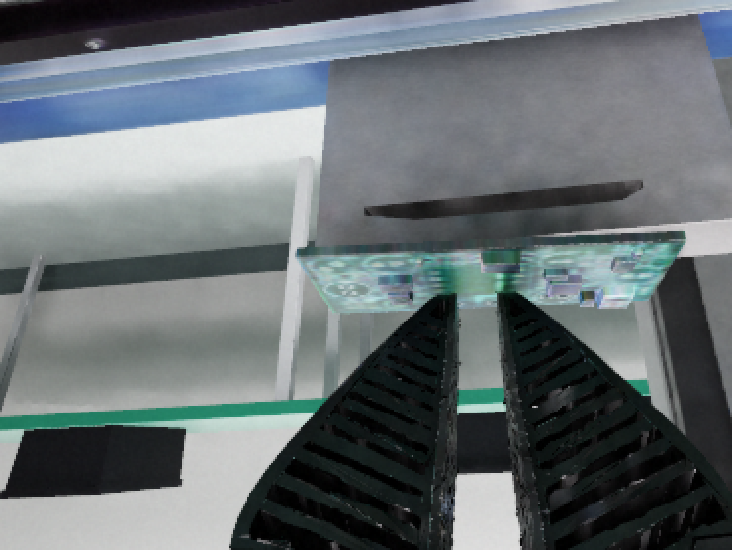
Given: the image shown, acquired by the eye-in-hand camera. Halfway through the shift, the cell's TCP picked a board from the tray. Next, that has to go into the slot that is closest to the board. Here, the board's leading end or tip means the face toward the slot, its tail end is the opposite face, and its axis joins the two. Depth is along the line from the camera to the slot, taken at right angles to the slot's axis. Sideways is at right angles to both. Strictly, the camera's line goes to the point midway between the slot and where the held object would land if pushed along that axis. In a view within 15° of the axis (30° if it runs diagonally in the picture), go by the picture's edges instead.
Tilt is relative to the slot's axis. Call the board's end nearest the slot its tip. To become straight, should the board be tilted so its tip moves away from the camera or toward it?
It should be tilted so its tip moves away from the camera.

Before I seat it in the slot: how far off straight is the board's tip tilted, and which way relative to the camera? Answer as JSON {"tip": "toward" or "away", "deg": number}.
{"tip": "toward", "deg": 3}

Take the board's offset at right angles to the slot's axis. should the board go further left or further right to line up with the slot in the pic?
further right

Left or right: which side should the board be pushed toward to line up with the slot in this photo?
right

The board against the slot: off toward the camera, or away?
toward the camera

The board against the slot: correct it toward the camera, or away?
away

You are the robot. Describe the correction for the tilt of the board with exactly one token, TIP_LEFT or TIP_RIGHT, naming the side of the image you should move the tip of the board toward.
TIP_RIGHT
